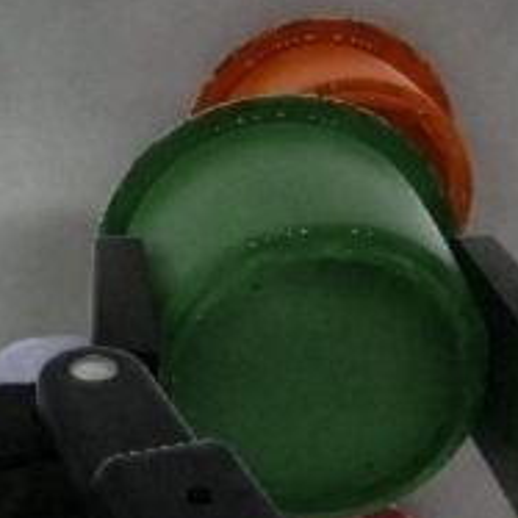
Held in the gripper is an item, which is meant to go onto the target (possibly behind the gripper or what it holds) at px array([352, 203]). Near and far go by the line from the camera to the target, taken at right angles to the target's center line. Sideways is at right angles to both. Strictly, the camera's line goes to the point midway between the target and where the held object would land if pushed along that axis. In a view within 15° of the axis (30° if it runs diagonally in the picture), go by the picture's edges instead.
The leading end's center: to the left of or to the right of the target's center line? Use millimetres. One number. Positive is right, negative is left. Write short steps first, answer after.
Leading end at (273, 263), target at (352, 203)
Gap along the axis ≈ 18.5 mm
Pushed straight on, it lands at (258, 223)
Its miss has a component of 93.6 px left
Scale that way ≈ 6.11 px/mm
Offset = 93.6 / 6.11 = 15.3 mm
Final answer: -15.3
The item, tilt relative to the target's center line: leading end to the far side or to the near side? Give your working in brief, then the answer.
If it were straight, the item would be seen about 22° from end-on
It's seen about 27° from end-on
Its rear end leans 27 - 22 = 5° to the far side, so its leading end points to the near side
Final answer: near side
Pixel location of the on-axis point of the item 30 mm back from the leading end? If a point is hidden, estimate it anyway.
(309, 363)
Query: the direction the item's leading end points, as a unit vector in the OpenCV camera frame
[0.01, -0.37, 0.93]
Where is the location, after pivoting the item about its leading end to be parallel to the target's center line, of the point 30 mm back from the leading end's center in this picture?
(306, 347)
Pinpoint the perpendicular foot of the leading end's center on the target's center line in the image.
(377, 241)
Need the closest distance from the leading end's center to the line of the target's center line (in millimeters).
15.8 mm
